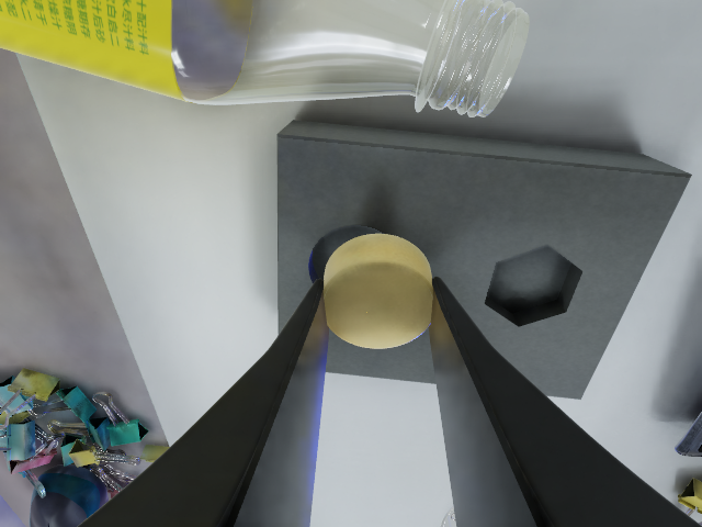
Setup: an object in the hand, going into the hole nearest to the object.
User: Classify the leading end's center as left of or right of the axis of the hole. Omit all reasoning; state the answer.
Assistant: Right
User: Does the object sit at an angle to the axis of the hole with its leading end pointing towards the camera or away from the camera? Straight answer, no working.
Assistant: Towards
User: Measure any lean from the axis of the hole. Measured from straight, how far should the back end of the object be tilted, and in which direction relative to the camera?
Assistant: 7°, toward the camera
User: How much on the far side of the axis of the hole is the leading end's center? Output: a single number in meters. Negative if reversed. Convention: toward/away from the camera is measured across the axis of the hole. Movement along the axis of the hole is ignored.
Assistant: -0.0068
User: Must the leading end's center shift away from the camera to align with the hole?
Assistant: Yes
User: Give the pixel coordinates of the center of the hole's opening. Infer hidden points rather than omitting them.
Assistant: [356, 270]
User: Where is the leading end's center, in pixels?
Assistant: [377, 278]
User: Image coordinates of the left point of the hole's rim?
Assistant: [308, 267]
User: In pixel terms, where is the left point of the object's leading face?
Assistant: [324, 276]
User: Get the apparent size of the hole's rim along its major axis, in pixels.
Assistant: 96
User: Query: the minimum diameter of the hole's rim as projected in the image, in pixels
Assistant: 84
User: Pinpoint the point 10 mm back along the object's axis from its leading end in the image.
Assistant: [377, 300]
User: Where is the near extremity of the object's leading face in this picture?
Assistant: [381, 233]
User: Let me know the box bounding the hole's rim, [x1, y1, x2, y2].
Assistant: [308, 225, 404, 309]
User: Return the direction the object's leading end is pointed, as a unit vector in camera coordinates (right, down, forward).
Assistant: [0.04, -0.58, 0.82]
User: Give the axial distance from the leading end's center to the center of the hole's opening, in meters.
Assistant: 0.0167
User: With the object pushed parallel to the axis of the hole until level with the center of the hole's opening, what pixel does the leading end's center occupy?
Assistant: [377, 253]
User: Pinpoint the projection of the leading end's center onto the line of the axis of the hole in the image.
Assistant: [353, 296]
